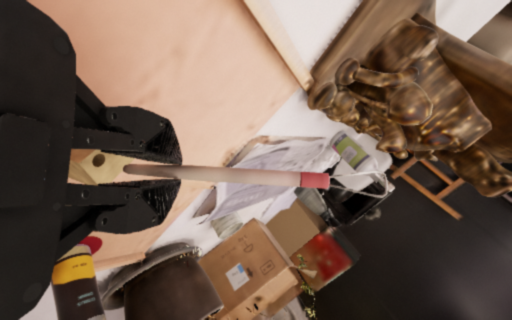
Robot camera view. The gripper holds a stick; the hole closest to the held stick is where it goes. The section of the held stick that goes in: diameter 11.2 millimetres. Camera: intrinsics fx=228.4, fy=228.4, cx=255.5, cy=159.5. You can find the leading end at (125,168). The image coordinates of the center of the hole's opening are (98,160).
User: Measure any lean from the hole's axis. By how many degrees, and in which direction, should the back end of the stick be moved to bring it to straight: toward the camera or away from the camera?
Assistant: 7°, toward the camera
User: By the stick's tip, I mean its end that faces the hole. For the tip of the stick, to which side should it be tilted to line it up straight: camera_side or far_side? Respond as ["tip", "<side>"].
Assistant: ["tip", "far_side"]
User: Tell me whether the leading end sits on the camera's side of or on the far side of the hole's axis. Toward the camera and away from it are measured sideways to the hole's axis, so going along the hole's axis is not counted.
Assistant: Far side
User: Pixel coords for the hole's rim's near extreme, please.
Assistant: (93,158)
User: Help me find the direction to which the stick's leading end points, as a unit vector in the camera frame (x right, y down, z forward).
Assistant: [-1.00, -0.05, 0.07]
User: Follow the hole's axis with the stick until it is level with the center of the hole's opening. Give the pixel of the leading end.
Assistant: (101,160)
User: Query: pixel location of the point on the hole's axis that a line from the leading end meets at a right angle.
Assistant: (122,168)
